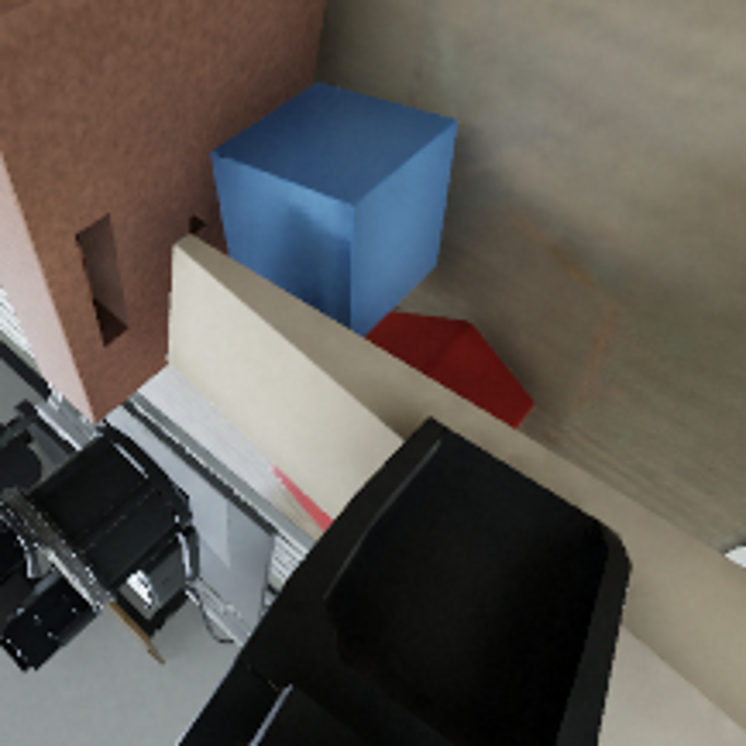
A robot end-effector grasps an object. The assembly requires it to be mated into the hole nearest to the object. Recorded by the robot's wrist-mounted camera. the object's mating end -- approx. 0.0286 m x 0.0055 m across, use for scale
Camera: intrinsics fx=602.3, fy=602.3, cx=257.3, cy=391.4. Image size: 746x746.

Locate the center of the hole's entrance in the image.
(106, 287)
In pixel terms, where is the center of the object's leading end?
(176, 303)
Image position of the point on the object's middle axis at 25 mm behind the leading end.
(292, 393)
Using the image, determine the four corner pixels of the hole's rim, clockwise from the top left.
(74, 234), (109, 212), (130, 327), (104, 347)
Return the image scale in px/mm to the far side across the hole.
3.4
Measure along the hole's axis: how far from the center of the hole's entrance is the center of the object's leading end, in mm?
11.3 mm
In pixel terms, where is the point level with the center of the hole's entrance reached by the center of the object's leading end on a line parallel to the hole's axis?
(130, 266)
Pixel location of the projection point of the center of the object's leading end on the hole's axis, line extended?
(153, 326)
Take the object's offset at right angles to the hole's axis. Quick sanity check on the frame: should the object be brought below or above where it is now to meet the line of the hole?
Below
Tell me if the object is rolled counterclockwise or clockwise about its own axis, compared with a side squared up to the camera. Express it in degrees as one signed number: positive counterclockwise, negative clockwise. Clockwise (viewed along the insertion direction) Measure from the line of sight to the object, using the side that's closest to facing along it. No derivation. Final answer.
-35
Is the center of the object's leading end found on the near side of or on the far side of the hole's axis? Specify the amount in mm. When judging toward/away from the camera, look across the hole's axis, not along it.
1.5 mm to the far side
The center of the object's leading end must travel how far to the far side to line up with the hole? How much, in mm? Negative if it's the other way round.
-1.5
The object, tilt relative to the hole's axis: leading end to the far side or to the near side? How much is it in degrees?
1° to the near side
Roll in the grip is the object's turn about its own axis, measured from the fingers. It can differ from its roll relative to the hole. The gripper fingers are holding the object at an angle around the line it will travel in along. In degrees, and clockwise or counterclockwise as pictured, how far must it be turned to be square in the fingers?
8 degrees, counterclockwise
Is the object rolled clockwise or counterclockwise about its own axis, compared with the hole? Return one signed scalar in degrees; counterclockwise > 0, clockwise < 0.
-7
